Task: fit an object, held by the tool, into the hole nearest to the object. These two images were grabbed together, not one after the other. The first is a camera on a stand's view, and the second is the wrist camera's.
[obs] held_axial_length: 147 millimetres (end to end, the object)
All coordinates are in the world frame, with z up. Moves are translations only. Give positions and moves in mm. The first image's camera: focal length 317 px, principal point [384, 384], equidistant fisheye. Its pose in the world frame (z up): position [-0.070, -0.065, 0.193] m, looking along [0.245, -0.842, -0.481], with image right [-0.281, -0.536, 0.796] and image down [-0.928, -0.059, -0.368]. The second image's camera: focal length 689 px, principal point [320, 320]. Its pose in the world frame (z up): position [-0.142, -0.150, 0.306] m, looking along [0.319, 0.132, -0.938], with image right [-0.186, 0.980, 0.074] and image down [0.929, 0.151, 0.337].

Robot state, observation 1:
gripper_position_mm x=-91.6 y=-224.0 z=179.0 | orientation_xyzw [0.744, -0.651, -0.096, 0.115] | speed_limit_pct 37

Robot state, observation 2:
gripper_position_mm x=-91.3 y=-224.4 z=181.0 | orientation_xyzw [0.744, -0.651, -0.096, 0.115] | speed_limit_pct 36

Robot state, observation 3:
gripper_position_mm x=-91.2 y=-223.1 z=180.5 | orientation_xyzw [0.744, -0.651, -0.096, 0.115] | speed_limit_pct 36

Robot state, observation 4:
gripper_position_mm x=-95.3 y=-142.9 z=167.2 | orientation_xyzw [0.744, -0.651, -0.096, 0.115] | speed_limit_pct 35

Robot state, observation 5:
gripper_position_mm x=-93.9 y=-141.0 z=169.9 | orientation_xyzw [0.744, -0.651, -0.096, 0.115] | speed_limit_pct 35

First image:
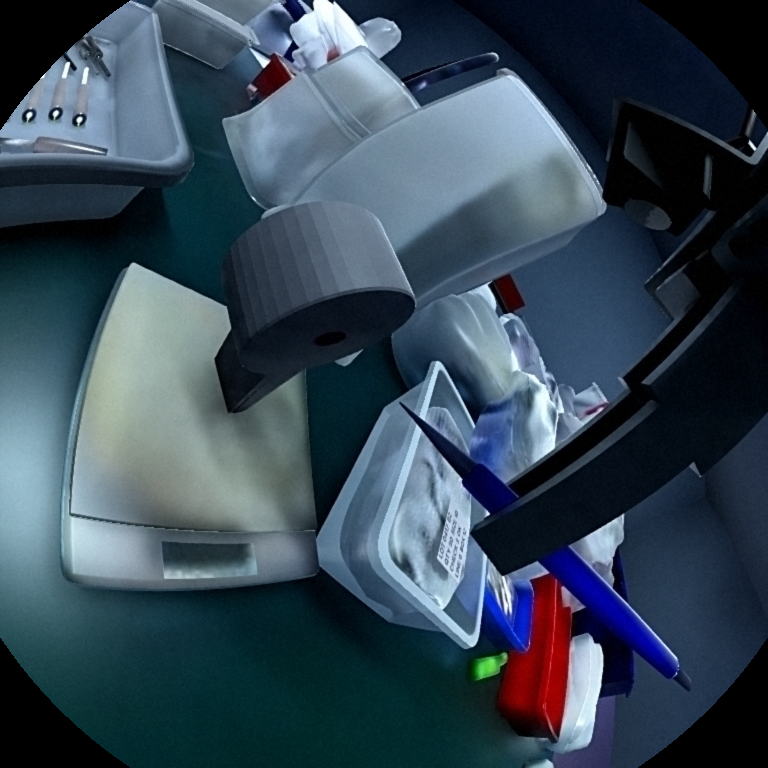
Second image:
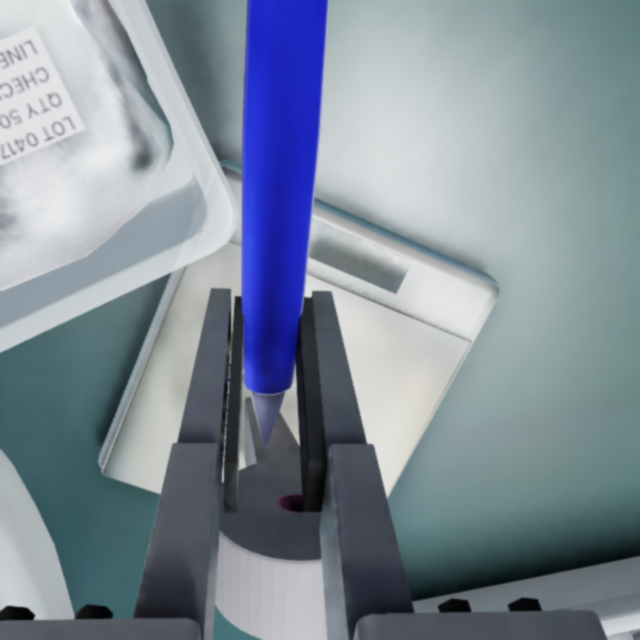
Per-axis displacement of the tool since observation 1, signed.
x=-2.3 y=83.0 z=-9.1

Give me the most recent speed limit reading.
35%

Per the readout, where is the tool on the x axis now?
-93.9 mm
